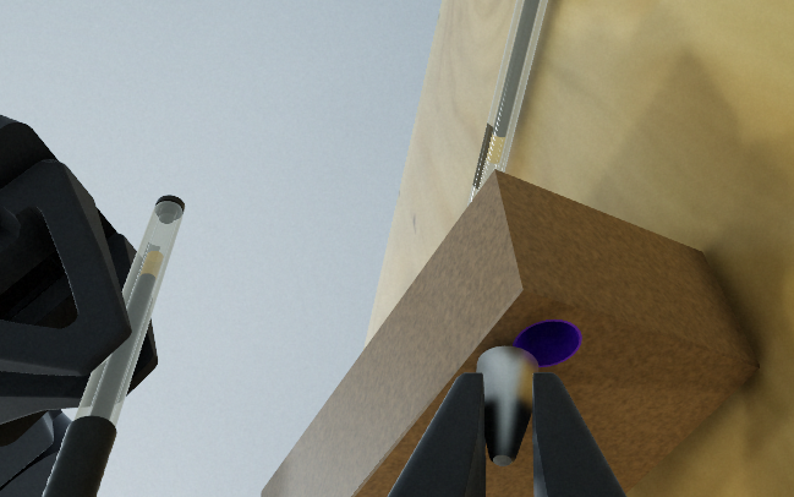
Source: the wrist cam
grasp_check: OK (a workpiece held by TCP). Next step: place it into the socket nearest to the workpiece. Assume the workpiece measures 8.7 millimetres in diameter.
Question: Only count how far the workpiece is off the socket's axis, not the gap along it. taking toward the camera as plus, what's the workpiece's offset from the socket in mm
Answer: -0.7 mm
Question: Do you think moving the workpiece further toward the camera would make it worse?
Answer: No
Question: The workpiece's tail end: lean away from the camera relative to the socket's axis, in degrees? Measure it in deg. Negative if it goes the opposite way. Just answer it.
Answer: -3
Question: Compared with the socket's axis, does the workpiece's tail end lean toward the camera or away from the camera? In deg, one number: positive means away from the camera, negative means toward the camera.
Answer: -3
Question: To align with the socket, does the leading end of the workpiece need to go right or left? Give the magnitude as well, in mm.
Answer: right, 6.2 mm
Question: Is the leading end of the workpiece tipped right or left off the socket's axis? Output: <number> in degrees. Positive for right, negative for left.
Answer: 11
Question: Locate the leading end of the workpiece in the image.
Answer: (507, 366)
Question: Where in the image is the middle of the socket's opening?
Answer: (547, 343)
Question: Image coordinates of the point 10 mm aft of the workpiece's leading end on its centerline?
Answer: (504, 429)
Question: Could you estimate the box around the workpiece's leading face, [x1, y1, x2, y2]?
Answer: [476, 345, 538, 386]
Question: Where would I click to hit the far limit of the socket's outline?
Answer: (551, 364)
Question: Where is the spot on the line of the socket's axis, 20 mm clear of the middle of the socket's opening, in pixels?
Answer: (579, 473)
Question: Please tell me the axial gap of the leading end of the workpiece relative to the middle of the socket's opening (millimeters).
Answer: 1.7 mm
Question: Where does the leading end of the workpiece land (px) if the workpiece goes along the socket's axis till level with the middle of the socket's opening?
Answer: (505, 356)
